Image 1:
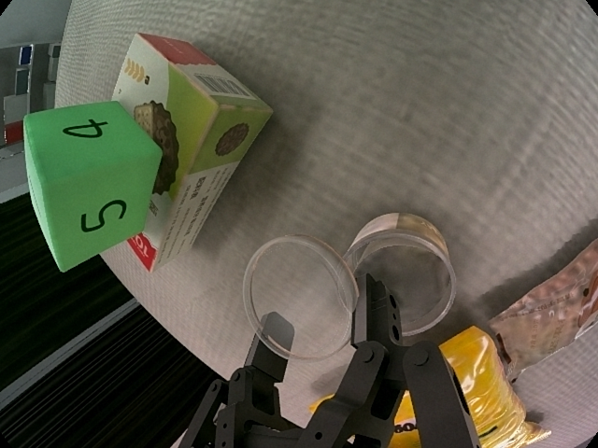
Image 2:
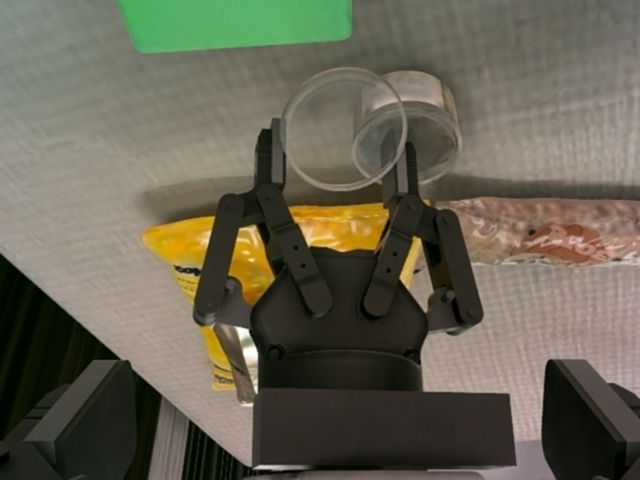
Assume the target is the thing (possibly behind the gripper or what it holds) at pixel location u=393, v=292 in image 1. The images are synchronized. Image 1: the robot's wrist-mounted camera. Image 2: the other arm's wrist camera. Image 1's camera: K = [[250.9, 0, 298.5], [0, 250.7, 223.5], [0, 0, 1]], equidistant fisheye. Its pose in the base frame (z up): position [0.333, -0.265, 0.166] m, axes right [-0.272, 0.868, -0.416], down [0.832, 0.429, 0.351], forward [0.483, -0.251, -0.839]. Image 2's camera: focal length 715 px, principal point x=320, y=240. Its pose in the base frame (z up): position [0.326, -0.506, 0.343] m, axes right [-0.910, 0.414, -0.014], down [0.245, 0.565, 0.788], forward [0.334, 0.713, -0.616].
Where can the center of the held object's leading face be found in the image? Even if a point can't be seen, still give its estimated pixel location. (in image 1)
x=298, y=299
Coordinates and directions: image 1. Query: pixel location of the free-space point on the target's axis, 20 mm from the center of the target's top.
x=388, y=321
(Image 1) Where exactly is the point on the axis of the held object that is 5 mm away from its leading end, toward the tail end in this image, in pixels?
x=292, y=302
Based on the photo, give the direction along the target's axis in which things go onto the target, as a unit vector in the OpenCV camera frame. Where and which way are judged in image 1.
[0.42, -0.35, 0.84]
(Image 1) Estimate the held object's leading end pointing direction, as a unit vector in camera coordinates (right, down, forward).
[0.54, 0.02, 0.84]
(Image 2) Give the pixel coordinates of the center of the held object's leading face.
x=343, y=129
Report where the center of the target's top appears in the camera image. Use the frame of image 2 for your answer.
x=406, y=151
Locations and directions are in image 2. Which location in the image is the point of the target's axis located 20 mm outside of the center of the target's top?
x=409, y=178
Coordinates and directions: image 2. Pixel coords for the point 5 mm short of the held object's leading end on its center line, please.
x=344, y=133
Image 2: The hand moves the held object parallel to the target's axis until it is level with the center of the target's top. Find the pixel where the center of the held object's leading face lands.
x=343, y=112
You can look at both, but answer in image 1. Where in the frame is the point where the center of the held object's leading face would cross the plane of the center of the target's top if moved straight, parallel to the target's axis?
x=307, y=286
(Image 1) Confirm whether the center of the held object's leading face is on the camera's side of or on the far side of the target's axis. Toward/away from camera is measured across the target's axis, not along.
far side
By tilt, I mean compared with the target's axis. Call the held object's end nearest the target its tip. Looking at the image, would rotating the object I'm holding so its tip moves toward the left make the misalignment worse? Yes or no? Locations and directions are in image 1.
No
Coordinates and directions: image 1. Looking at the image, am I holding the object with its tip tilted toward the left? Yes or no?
No
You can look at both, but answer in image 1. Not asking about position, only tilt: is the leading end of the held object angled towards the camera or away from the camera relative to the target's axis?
away
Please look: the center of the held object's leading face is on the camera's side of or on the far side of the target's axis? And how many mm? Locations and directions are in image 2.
camera's side, 30.1 mm
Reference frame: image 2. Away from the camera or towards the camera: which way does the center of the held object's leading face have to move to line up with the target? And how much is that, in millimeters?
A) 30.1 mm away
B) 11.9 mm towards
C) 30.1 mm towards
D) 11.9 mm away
A
